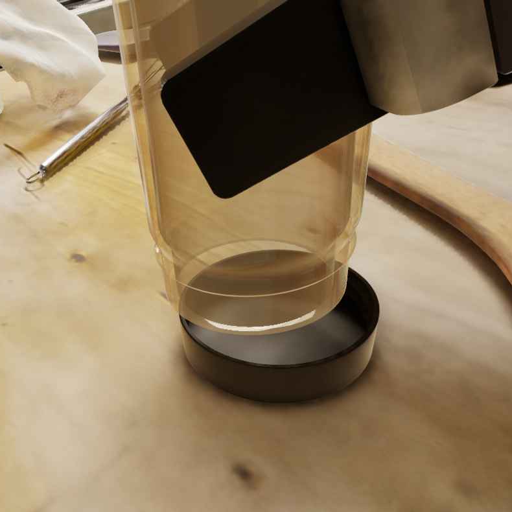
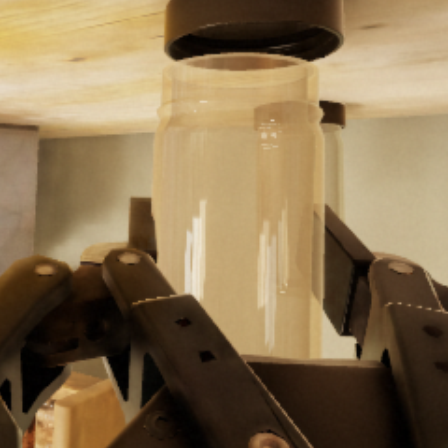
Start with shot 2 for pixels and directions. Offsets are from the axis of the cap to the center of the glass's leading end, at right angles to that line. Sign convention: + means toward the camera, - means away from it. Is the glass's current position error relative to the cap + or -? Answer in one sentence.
The error is -.

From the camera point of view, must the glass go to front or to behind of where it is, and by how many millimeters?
To front, 4.4 mm

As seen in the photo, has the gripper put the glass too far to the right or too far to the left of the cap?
It has put it too far to the left.

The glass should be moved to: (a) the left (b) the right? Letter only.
b

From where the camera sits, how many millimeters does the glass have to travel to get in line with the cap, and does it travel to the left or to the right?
3.5 mm, to the right
